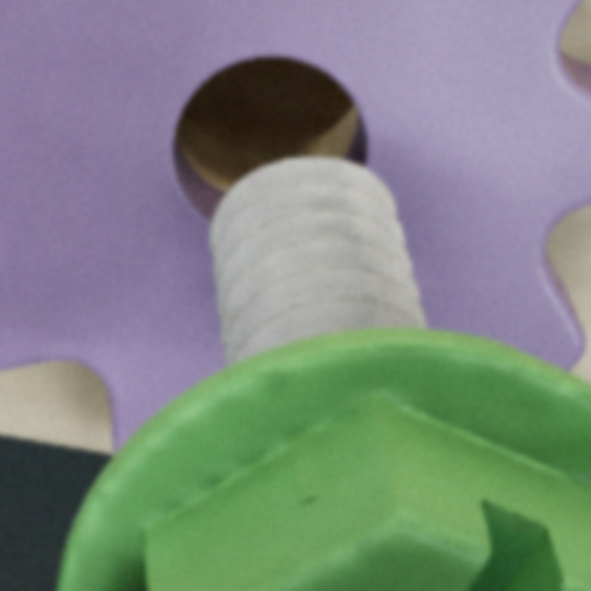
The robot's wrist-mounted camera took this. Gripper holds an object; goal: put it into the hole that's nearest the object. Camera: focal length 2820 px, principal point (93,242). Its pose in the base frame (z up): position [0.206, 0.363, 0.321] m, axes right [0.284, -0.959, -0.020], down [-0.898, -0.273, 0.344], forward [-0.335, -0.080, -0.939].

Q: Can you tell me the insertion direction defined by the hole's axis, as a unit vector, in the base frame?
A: [0.00, 0.00, -1.00]
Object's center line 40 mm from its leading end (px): (377,542)

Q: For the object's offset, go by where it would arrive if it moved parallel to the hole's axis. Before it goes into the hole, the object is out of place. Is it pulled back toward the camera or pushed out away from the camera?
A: Pushed out

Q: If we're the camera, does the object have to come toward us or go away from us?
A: toward us

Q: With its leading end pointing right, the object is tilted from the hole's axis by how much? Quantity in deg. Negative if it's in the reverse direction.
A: -1

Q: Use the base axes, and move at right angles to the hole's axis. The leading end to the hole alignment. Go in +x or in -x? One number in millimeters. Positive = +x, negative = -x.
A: 2.6

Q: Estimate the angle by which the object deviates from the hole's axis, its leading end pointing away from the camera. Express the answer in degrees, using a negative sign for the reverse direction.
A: -7
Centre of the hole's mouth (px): (269,150)
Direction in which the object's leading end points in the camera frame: [-0.02, -0.45, 0.89]
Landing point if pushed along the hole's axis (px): (309,199)
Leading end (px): (312,220)
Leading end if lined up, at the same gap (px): (272,169)
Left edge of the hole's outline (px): (174,163)
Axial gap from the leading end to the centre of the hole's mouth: 4.1 mm

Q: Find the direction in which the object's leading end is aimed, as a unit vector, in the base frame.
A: [0.10, 0.07, -0.99]
